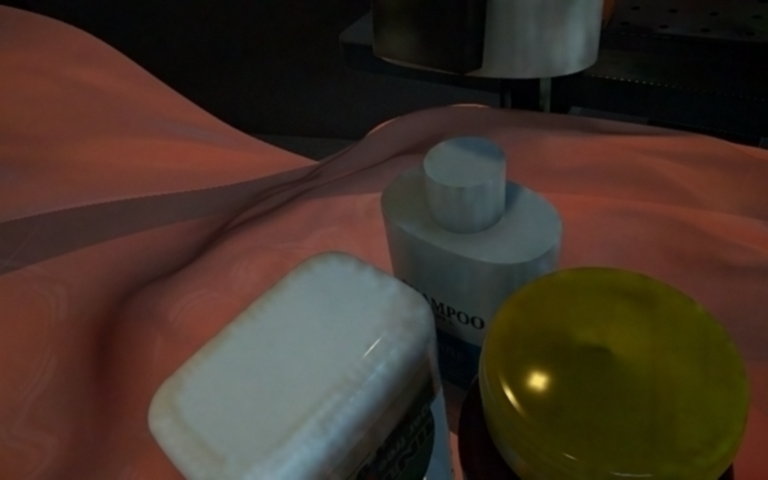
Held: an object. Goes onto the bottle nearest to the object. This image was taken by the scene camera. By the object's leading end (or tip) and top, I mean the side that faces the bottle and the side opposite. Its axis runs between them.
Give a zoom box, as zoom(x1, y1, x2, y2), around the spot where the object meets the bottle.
zoom(340, 0, 720, 380)
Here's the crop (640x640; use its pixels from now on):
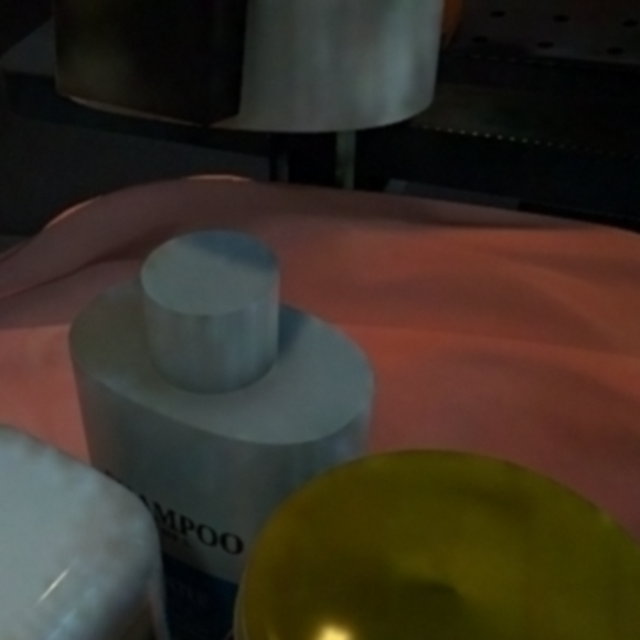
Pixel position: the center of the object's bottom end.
(235, 94)
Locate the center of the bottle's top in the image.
(209, 270)
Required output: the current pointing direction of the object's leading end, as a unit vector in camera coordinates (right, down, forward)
[0.07, 0.86, 0.50]
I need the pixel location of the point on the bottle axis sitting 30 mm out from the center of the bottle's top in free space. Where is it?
(197, 49)
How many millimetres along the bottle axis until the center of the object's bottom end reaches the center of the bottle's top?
21.1 mm
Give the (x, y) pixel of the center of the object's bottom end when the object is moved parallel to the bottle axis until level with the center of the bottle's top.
(239, 240)
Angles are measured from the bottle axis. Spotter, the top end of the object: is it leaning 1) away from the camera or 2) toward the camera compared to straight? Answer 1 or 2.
1
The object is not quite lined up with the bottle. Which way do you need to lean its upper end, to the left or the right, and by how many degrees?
To the left, 2°
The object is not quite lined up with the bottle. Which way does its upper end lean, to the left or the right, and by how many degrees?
To the right, 2°
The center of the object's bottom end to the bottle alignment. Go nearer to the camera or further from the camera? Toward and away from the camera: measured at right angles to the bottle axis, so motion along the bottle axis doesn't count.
Nearer
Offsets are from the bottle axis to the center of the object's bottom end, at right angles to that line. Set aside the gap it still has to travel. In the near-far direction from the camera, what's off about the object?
It's too far from the camera.
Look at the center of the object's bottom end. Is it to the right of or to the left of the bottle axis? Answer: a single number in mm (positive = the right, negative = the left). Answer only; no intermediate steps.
4.1
